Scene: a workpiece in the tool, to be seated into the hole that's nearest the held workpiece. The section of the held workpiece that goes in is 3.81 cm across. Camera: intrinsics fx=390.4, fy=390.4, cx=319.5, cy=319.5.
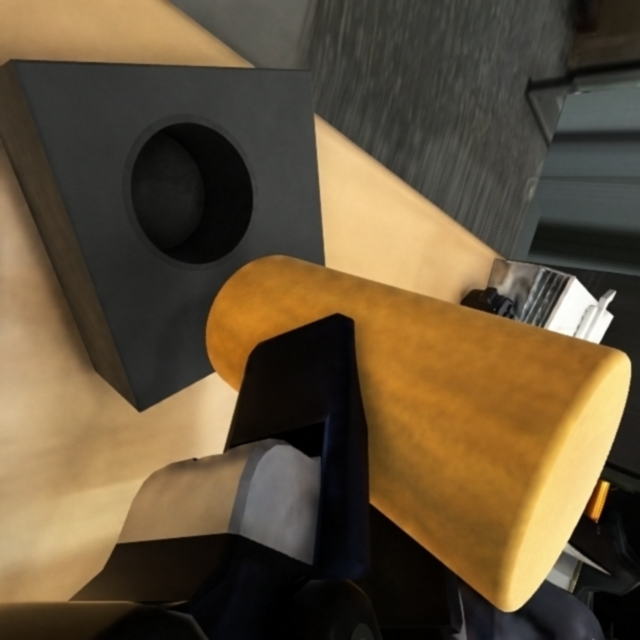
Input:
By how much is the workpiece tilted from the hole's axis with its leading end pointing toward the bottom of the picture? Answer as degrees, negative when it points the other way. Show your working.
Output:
Leading end at x=270, y=324
50 mm back along its center line: x=426, y=407
If it were straight, that would be at x=442, y=395
The difference has a component of 11.9 px toward the bottom of the picture
At about 5.36 px/mm, that's 11.9 / 5.36 = 2.2 mm
Its back end leans asin(2.2 / 50) = 3° that way, so its leading end points toward the top of the picture
Final answer: -3

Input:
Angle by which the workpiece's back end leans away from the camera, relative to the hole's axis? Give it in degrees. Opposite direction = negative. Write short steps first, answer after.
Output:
Leading end at x=270, y=324
50 mm back along its center line: x=426, y=407
If it were straight, that would be at x=442, y=395
The difference has a component of 11.8 px nearer to the camera
At about 2.26 px/mm, that's 11.8 / 2.26 = 5.2 mm
Its back end leans asin(5.2 / 50) = 6° that way, so its leading end points further from the camera
Final answer: -6

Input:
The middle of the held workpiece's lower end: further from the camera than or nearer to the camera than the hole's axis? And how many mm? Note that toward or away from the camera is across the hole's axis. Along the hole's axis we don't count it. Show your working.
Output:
Leading end at x=270, y=324, hole at x=199, y=197
Gap along the axis ≈ 30.5 mm
Pushed straight in, it lands at x=208, y=299
Its miss has a component of 31.9 px further from the camera
Scale that way ≈ 2.93 px/mm
Offset = 31.9 / 2.93 = 10.9 mm
Final answer: Further, 10.9 mm

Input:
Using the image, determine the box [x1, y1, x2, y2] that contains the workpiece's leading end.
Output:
[204, 254, 323, 389]

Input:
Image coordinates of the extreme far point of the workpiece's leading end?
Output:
x=320, y=331

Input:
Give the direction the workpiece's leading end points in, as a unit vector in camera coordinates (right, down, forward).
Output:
[-0.65, -0.29, 0.71]

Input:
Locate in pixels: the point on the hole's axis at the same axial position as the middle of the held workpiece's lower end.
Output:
x=266, y=204
